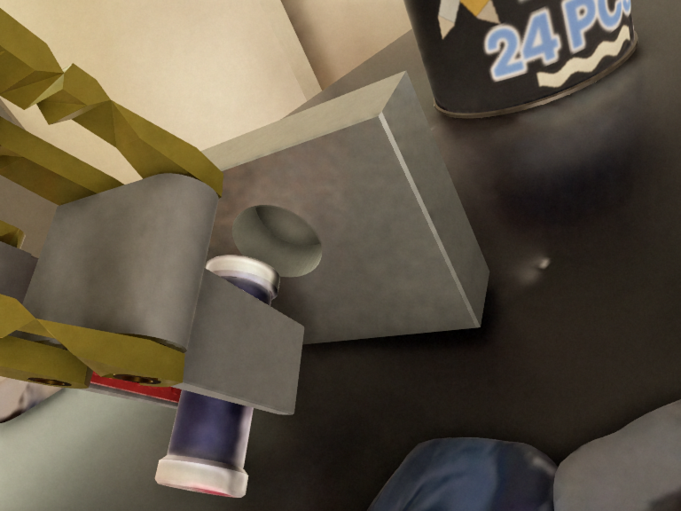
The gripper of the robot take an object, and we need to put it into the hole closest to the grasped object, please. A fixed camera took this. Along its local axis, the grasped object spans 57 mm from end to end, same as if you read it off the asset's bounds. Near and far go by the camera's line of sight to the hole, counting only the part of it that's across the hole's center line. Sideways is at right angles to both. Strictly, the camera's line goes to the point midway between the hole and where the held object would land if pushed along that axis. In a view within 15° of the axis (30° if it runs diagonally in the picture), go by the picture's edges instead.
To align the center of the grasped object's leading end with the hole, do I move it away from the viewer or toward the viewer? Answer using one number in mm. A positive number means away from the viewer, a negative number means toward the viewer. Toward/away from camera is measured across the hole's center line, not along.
-13.1

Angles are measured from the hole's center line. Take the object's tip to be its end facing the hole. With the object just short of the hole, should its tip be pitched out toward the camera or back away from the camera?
Back away from the camera

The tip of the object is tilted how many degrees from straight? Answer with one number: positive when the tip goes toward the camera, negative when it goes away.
+12°

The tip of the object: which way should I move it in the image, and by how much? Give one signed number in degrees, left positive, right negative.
-17°

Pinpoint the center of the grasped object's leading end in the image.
(242,271)

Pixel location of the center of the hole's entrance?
(276,242)

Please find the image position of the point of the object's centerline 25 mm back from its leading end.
(220,354)

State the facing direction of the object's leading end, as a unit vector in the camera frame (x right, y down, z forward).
[0.15, -0.86, 0.49]

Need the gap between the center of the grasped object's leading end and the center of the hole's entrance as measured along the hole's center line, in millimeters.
4.4

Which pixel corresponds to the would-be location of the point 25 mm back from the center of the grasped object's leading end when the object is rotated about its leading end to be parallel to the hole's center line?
(198,336)

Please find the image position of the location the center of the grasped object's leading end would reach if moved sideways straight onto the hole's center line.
(269,252)

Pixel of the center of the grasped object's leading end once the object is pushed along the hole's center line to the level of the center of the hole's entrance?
(249,261)

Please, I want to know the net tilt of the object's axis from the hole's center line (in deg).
21
